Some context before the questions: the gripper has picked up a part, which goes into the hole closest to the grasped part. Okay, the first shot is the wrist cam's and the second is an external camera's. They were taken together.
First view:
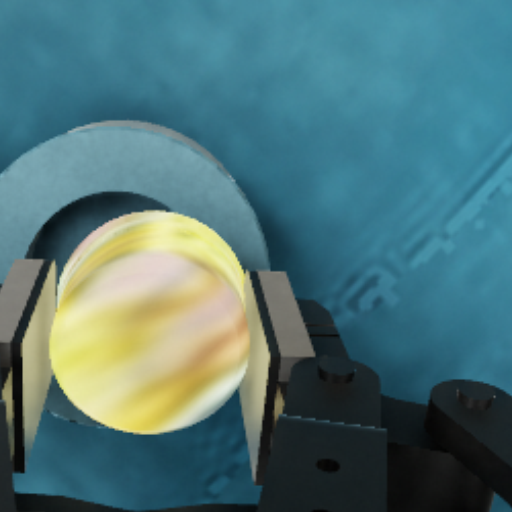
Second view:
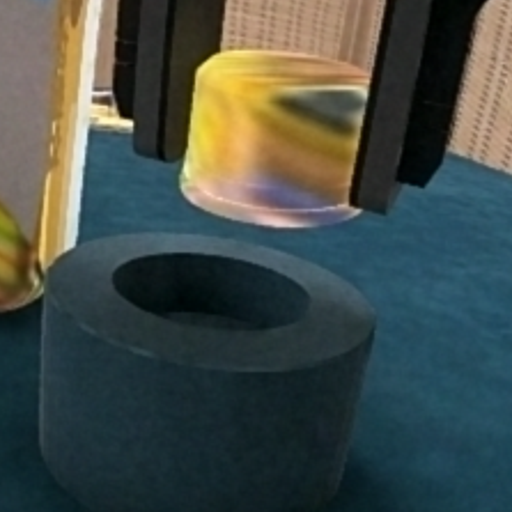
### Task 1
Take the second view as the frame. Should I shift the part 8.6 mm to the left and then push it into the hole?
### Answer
Not yet. Tilt the part's back end 2.8 degrees to the right and 8.6 degrees away from the viewer, pivoting on its leading end. Then make that move, and guide it straight in.
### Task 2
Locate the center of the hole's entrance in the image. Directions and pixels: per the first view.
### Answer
[113, 283]
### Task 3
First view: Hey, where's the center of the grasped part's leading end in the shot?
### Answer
[151, 298]
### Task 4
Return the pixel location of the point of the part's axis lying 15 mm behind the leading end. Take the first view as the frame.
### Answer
[148, 332]
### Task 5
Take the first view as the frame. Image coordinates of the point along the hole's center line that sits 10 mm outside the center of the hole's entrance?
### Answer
[110, 294]
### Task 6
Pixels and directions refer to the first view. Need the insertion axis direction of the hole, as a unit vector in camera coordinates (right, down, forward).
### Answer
[0.03, -0.21, 0.98]
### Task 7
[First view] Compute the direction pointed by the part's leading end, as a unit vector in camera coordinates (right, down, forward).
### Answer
[0.04, -0.36, 0.93]
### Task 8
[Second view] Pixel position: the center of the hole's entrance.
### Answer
[212, 287]
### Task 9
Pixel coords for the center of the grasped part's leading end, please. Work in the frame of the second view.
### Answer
[273, 190]
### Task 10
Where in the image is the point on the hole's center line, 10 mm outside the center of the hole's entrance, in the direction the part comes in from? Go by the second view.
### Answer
[219, 239]
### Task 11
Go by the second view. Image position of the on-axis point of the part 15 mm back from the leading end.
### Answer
[283, 114]
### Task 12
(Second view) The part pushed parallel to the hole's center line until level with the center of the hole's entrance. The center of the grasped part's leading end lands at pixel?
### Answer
[255, 294]
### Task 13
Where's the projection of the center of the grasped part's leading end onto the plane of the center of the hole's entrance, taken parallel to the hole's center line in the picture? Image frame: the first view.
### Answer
[153, 274]
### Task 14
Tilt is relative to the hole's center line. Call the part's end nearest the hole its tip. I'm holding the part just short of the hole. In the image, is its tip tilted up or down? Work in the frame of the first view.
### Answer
Up
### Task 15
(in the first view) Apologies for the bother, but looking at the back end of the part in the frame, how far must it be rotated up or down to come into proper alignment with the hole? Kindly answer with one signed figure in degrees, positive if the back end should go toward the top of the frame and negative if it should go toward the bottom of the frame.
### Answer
+9.0°
